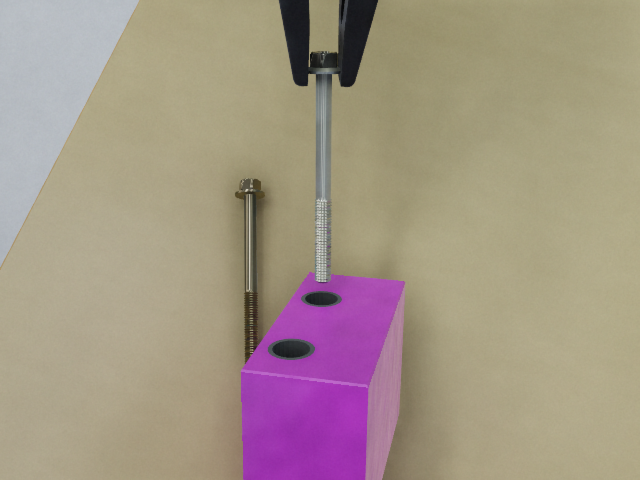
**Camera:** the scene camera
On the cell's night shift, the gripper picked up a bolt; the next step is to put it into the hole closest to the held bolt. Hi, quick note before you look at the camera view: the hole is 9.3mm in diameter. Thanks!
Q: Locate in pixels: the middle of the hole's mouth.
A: (321, 298)
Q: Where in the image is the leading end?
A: (322, 281)
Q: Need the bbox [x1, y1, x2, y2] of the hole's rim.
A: [305, 292, 337, 305]
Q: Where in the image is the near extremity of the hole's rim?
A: (321, 305)
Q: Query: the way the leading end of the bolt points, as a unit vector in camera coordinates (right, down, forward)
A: [0.00, 0.96, 0.30]
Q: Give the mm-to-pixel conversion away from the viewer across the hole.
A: 1.4
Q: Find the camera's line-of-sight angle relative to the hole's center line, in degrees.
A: 67°
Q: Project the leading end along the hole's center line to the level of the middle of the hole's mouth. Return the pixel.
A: (322, 294)
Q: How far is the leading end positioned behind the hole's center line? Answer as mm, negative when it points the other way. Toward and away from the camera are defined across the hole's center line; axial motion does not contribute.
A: +4
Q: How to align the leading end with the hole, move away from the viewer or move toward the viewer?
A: Toward
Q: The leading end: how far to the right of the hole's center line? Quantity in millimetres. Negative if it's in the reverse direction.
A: 0
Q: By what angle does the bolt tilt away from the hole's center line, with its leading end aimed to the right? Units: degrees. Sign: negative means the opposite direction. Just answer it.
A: 0
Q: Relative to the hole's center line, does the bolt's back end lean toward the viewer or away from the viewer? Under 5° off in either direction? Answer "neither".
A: neither
